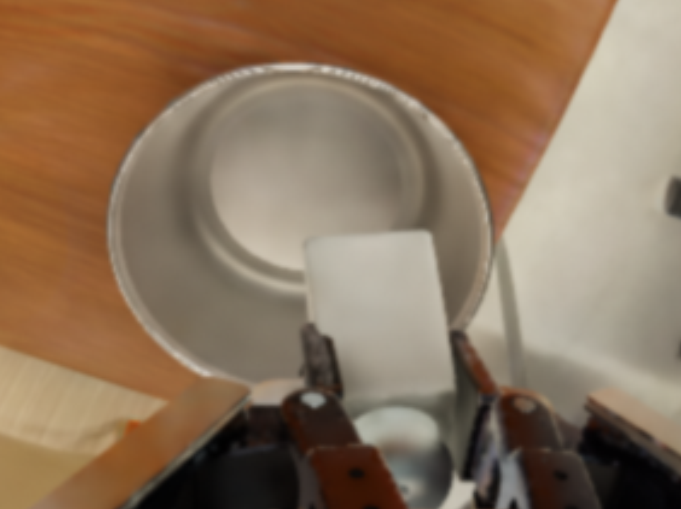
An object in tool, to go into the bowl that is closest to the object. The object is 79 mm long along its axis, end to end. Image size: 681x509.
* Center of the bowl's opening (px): (297, 256)
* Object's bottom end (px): (367, 282)
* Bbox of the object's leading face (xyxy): [301, 227, 430, 332]
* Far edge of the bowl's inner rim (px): (293, 399)
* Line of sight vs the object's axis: 39 deg
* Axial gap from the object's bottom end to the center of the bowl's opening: 11.5 mm
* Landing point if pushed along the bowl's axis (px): (367, 262)
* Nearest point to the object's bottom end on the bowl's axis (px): (294, 276)
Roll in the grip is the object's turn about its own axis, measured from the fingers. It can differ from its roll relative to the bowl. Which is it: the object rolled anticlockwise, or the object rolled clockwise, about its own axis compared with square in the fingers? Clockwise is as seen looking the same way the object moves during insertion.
Anticlockwise
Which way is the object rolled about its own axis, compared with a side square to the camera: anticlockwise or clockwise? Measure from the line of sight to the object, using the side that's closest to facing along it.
Clockwise
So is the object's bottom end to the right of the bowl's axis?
Yes
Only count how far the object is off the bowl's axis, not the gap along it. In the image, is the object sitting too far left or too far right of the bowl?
Right
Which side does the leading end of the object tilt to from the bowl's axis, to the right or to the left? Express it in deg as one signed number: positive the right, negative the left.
-6
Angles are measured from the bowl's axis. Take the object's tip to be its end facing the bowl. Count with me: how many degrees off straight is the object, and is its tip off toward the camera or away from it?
6 degrees, toward the camera.
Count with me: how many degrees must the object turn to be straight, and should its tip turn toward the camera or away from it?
6 degrees, away from the camera.
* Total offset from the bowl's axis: 21.1 mm
